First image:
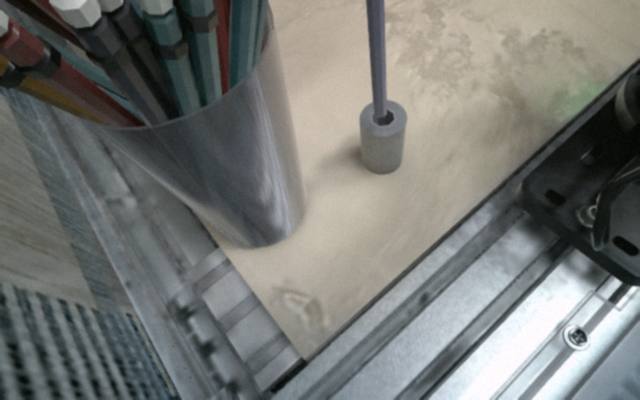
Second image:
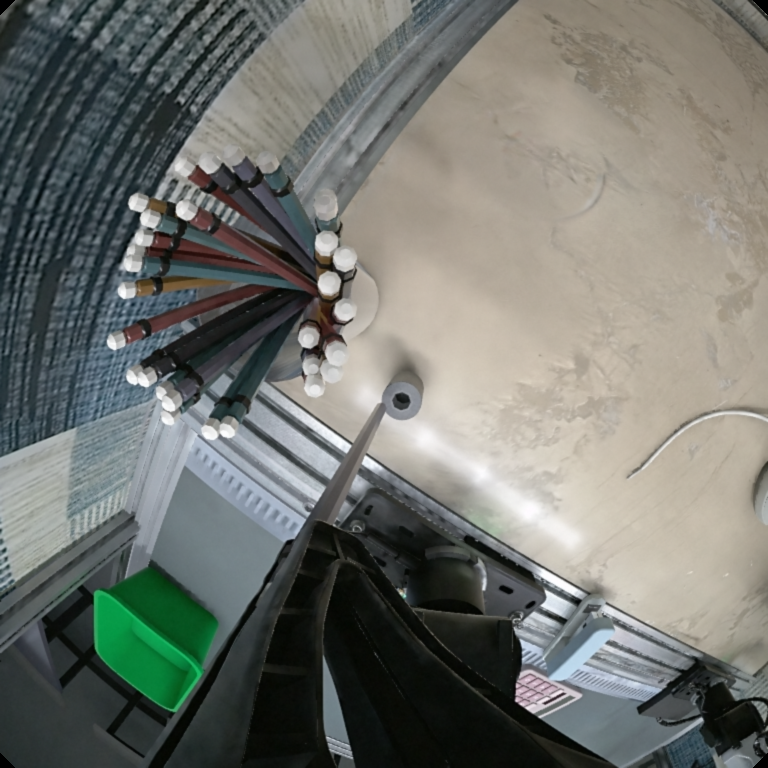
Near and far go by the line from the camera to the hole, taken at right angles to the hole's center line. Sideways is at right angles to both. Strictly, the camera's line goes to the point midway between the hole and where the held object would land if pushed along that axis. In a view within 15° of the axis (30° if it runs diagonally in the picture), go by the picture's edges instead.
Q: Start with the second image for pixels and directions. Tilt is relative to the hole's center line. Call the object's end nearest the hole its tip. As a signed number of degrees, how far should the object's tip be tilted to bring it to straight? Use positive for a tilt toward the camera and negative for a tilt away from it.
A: +4°
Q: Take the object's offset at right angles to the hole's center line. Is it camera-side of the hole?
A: No.
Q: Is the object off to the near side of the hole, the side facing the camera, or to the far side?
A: far
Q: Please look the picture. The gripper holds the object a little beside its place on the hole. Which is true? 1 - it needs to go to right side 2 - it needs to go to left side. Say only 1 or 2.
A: 1
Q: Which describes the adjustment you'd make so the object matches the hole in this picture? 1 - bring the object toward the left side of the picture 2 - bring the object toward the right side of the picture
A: 2
